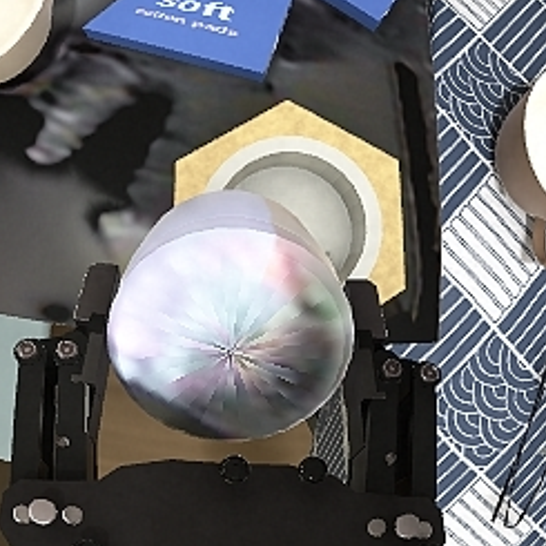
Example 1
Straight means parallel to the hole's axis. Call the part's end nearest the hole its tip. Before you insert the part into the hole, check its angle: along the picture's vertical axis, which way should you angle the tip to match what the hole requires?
Down
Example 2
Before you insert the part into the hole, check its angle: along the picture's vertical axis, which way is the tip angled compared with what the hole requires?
Up
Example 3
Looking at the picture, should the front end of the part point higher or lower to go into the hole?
lower
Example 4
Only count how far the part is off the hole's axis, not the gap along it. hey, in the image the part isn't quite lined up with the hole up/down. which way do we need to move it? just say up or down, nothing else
up
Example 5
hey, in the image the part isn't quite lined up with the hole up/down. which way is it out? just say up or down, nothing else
down
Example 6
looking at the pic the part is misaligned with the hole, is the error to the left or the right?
to the left
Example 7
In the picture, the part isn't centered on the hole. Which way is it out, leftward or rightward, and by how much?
Leftward, 24 mm
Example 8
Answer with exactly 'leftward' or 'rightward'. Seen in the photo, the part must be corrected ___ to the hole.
rightward
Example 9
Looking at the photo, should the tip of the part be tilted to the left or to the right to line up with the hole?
To the right.
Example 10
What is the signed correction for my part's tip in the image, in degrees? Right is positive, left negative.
2°
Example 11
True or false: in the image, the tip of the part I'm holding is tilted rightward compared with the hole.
False
